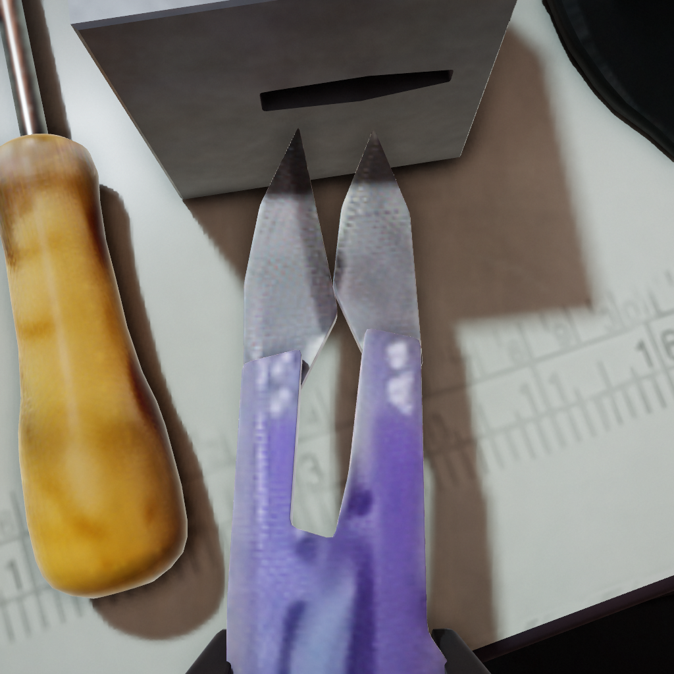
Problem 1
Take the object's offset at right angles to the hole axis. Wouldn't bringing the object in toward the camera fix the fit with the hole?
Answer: Yes

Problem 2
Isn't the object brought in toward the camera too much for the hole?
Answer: No

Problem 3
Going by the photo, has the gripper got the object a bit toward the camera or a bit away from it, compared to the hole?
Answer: A bit away from the camera, 4.9 mm.

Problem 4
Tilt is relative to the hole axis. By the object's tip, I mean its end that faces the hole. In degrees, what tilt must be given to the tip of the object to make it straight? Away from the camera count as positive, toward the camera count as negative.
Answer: -10°

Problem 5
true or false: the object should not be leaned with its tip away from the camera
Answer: true

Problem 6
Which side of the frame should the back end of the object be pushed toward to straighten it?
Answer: Right

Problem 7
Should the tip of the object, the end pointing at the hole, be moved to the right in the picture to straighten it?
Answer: No

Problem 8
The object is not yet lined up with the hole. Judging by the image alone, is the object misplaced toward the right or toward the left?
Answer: Toward the left
